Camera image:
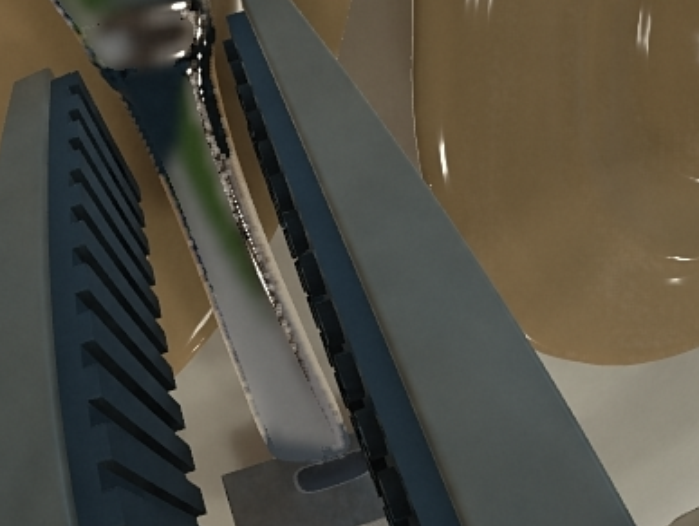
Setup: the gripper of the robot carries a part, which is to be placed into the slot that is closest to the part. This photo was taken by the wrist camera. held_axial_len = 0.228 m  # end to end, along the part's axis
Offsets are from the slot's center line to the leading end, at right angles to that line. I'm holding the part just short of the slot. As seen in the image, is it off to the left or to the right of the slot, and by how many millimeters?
To the left, 3.9 mm

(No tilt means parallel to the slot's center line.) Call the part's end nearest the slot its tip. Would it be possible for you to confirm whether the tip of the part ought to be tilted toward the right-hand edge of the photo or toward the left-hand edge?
It ought to be tilted toward the left-hand edge.

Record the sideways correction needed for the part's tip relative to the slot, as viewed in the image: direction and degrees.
Left, 3°

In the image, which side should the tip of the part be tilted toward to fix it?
Left

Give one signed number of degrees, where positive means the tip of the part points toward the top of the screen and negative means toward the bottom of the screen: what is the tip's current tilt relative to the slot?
-7
